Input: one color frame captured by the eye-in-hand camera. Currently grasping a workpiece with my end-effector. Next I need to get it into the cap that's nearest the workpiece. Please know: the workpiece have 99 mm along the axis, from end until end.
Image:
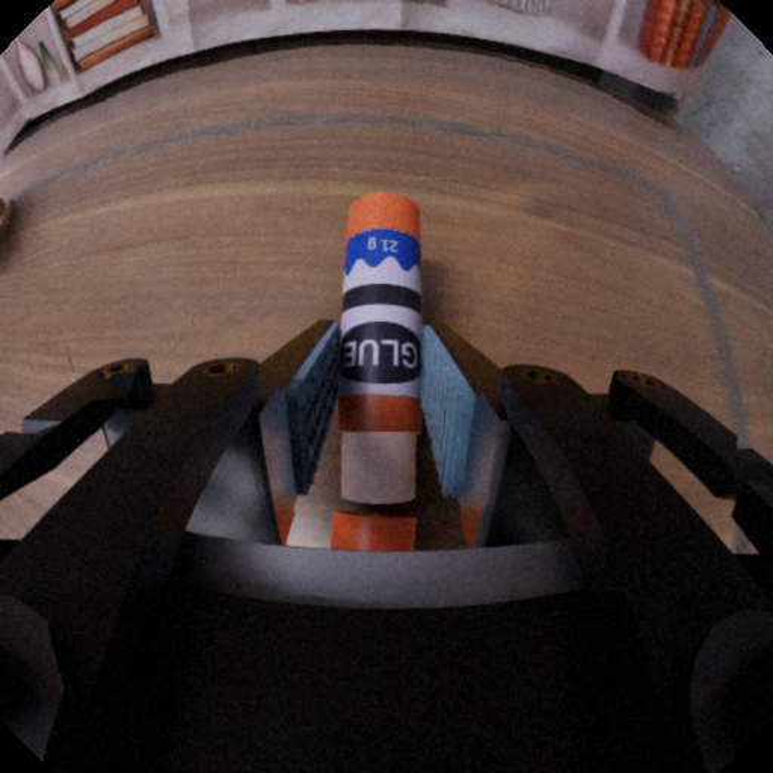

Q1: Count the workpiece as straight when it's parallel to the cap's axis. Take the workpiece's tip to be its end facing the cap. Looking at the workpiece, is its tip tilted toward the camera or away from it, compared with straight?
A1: away
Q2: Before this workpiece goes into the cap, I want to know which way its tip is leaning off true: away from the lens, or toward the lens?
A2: Away from the lens
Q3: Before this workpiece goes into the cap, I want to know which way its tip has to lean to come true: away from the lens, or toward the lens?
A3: Toward the lens
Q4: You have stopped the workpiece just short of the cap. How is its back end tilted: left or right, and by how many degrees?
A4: Left, 4.1°
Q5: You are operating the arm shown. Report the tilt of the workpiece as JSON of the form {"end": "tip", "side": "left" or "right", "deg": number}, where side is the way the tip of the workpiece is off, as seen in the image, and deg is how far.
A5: {"end": "tip", "side": "right", "deg": 4.1}
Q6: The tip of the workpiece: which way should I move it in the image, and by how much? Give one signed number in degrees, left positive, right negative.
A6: 4.1°
